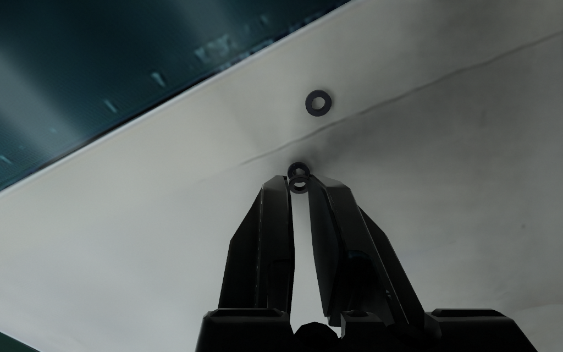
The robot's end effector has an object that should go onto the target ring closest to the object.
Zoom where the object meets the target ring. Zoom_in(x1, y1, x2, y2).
zoom_in(260, 130, 360, 230)
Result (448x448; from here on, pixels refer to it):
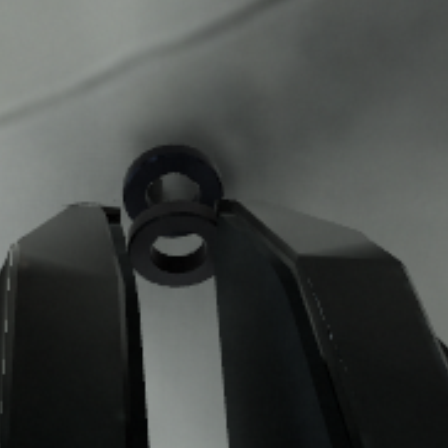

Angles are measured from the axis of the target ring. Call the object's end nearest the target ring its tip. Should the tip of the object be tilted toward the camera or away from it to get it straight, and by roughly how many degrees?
Away from the camera, 8.8°

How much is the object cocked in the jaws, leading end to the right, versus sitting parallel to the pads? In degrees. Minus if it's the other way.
-0.1

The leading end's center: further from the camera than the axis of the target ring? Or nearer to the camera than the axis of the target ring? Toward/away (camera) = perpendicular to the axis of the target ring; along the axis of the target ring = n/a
Further

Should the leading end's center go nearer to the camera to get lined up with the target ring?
Yes

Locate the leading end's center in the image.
[177, 236]

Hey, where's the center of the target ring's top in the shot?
[173, 197]

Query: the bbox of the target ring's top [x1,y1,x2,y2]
[122, 154, 223, 239]

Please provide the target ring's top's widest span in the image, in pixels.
101

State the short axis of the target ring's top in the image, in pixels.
85

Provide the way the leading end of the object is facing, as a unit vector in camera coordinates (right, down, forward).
[-0.01, -0.66, 0.75]

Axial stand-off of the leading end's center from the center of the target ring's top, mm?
3.5 mm

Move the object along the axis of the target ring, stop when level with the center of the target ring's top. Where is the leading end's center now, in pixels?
[175, 216]
